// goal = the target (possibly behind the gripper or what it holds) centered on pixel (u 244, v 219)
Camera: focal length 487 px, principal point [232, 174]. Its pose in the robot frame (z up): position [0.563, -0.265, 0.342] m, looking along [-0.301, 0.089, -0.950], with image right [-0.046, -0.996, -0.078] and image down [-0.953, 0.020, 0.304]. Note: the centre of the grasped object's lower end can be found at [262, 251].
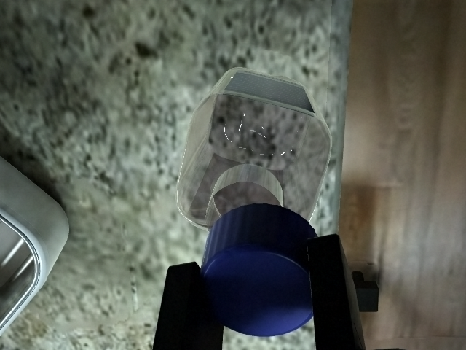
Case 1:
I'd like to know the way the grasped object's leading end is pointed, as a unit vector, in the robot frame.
[0.21, -0.04, -0.98]
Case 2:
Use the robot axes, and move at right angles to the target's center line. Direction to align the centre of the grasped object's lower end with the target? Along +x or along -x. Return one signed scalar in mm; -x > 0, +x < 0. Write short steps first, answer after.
Move right ≈ -6.3 mm, along [-0.12, -0.99, 0.00]
Move to the far side ≈ 3.1 mm, along [-0.99, 0.12, 0.00]
x: -6.3 × -0.12 + 3.1 × -0.99 = -2.3 mm
=> 2.3
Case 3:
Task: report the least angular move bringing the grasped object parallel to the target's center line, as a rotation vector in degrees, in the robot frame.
[2, 12, 0]
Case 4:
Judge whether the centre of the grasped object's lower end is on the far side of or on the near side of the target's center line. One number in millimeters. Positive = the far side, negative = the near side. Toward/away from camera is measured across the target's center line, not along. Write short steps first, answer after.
Leading end at [262, 251], target at [244, 219]
Gap along the axis ≈ 28.1 mm
Pushed straight on, it lands at [264, 212]
Its miss has a component of 8.9 px to the near side
Scale that way ≈ 2.86 px/mm
Offset = 8.9 / 2.86 = 3.1 mm
=> -3.1
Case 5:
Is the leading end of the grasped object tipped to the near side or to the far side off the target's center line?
Near side
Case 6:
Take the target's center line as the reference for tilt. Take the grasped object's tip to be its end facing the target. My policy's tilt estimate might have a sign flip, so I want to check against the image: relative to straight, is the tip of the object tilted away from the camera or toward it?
The tip is tilted toward the camera.
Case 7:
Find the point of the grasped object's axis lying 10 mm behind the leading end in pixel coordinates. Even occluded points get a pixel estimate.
[260, 276]
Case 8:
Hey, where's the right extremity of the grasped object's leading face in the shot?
[320, 258]
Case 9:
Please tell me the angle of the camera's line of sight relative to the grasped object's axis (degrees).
39
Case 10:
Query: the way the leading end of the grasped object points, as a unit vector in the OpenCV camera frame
[0.10, -0.49, 0.86]
